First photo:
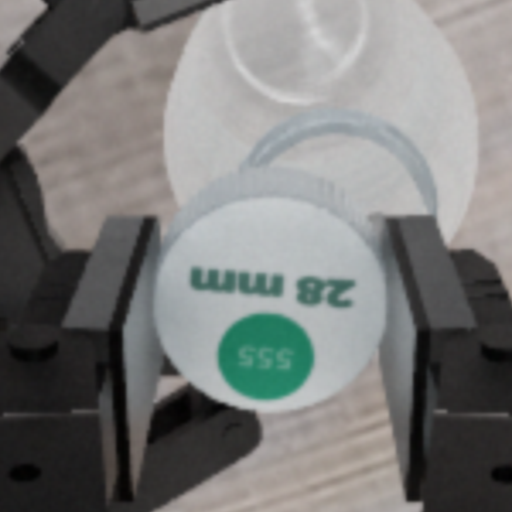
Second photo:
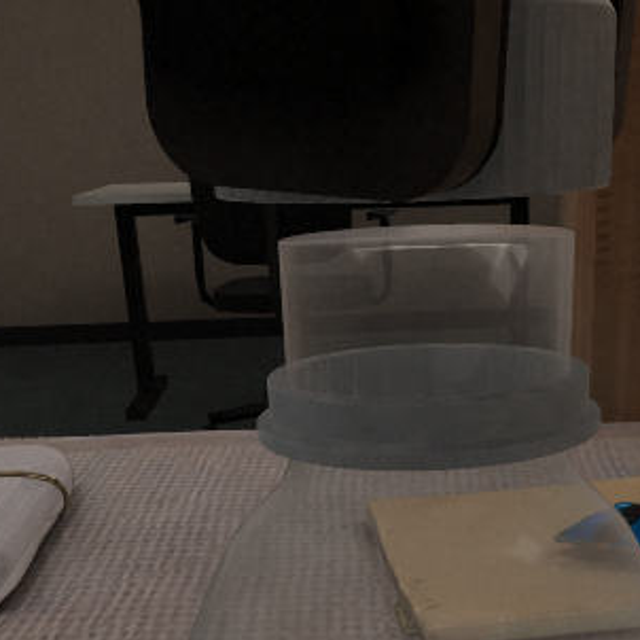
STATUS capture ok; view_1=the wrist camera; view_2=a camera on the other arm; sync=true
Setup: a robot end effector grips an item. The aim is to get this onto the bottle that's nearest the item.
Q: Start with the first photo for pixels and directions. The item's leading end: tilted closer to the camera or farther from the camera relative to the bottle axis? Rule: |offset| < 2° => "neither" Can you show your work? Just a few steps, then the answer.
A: If it were straight, the item would be seen about 19° from end-on
It's seen about 19° from end-on
Its rear end leans 19 - 19 = 0°
So: neither
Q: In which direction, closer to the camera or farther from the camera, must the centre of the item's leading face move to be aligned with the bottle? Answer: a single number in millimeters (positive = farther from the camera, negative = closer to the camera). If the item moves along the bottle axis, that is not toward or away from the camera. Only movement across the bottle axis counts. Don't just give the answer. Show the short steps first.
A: The first photo: leading end at (270, 273), bottle at (340, 244)
The second photo: leading end at (413, 190), bottle at (426, 234)
Let g be the gap along the axis, d the offset away from the first photo's camera, and s the offset to the right in the first photo
s ≈ -10.0 mm
In the first photo it looks 2.1 mm out along the axis: 0.31 g + 0.95 d + 0.09 s = 2.1
In the second photo it looks 3.3 mm out along the axis: 1.0 g - 0.02 d + 0.08 s = 3.3
Solving: g = 4.1 mm, d = 1.8 mm
So: -1.8
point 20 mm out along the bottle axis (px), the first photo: (349, 294)
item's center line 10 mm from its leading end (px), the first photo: (270, 298)
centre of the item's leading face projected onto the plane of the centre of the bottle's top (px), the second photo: (415, 246)
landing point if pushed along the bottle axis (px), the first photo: (270, 263)
